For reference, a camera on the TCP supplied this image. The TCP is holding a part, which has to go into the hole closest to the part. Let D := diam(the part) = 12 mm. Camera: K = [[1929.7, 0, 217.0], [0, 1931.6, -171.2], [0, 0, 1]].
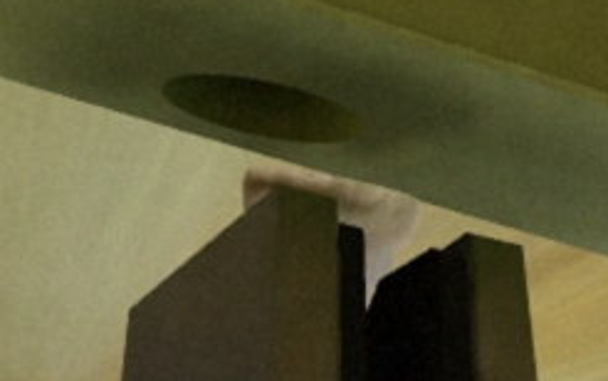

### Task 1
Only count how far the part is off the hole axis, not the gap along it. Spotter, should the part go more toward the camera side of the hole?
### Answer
Yes
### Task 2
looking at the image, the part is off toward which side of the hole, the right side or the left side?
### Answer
the right side
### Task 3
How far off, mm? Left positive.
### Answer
-5.5 mm
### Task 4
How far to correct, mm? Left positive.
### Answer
5.5 mm
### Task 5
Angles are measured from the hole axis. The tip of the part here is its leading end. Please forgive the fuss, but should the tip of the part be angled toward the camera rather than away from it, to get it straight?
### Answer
No
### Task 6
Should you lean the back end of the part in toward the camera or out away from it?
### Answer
toward
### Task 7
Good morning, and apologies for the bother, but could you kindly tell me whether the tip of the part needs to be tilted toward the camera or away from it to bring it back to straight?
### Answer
Away
